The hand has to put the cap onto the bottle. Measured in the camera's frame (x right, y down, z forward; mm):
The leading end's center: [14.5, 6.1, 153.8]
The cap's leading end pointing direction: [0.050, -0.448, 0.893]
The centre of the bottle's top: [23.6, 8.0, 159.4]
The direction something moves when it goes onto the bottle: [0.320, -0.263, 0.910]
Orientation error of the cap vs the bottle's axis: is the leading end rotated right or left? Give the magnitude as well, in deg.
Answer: 15° left
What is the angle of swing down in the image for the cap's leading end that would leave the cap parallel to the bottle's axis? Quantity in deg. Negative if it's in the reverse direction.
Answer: 10
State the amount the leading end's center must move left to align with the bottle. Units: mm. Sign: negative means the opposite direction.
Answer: -7.1
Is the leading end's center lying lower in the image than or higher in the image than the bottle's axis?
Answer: higher
